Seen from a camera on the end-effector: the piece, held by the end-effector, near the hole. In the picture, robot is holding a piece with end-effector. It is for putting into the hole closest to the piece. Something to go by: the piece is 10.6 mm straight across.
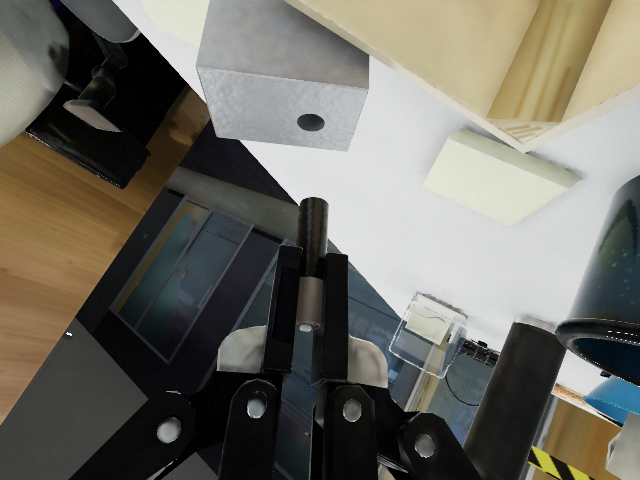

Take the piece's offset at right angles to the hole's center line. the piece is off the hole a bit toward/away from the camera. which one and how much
toward, 3.7 mm

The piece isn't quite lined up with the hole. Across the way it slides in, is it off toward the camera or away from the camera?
toward

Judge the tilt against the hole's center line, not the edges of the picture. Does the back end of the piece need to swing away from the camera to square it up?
Yes

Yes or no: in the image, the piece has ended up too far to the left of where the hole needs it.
No

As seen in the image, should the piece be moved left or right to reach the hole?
Left
